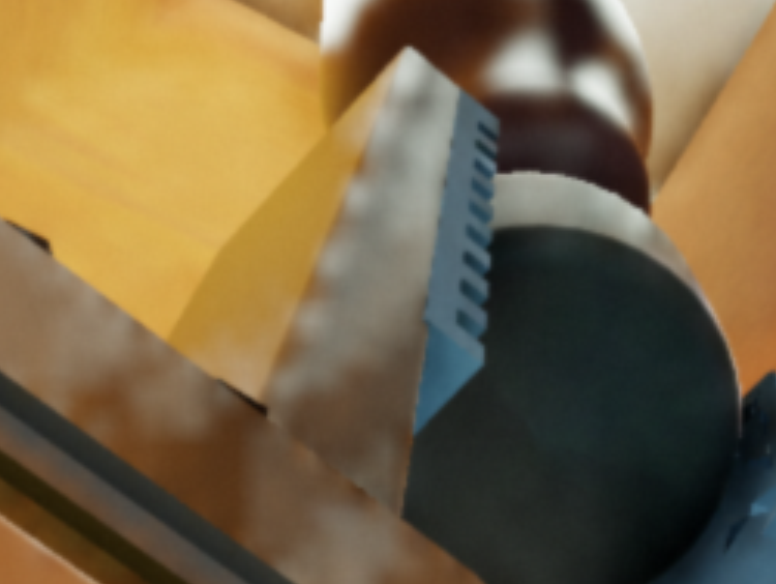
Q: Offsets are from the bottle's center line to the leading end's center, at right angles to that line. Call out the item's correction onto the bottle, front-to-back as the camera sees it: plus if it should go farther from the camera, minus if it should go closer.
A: +3.2 mm
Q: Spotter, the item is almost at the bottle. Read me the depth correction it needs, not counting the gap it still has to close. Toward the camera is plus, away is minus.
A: -3.2 mm
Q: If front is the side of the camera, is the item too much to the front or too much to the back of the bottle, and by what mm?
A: Too much to the front, 3.2 mm.
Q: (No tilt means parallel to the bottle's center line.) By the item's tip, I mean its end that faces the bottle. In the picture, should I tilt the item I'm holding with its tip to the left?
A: Yes
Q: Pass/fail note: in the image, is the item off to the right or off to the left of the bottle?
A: Off to the left
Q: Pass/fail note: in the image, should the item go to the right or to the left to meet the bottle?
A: To the right
